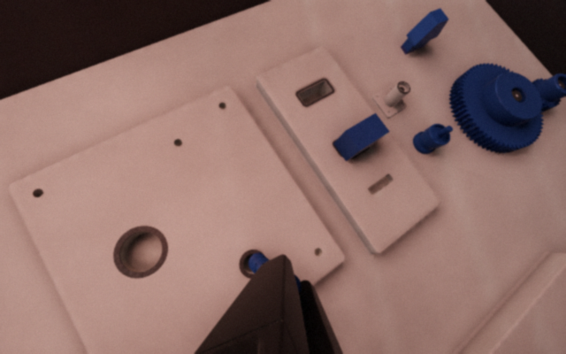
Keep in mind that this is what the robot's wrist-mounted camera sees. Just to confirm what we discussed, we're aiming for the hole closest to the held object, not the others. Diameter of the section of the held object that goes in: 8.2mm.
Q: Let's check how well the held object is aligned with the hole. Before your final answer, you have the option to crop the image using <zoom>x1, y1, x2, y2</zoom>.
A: <zoom>190, 220, 290, 320</zoom>
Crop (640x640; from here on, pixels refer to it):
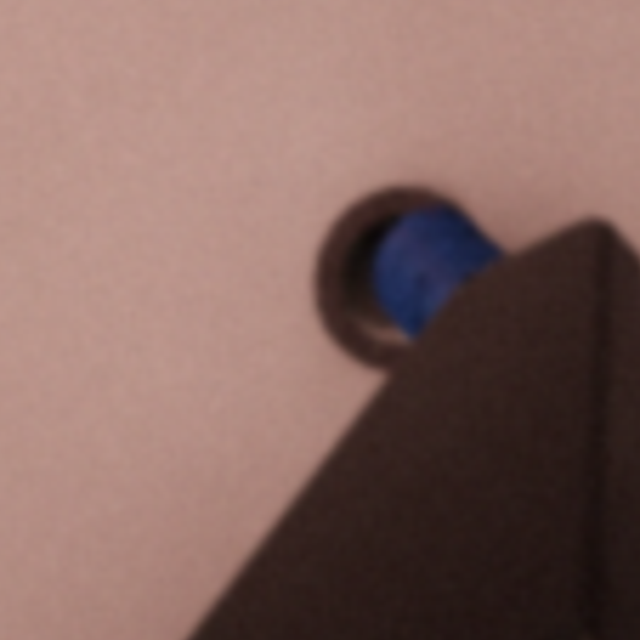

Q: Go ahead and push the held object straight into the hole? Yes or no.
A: No. Swing the held object's rear end 19° left and 19° up in the image, pivoting on its leading end. Shift the held object 1.3 mm left and 1.3 mm down in the image. Then push it straight in.

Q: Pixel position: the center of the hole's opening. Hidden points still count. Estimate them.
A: (403,278)

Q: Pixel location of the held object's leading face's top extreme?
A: (435,203)

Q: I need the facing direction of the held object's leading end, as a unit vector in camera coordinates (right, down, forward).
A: [-0.46, -0.10, 0.88]

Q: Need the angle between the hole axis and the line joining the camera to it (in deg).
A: 5

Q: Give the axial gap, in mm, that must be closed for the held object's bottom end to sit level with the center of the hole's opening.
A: Hard to tell when looking along the axis: probably 0 to 12 mm. A side view would help.

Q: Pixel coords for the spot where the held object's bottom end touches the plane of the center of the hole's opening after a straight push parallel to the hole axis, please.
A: (421,258)

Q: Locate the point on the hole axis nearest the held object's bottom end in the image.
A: (406,282)

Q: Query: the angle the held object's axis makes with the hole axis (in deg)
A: 27
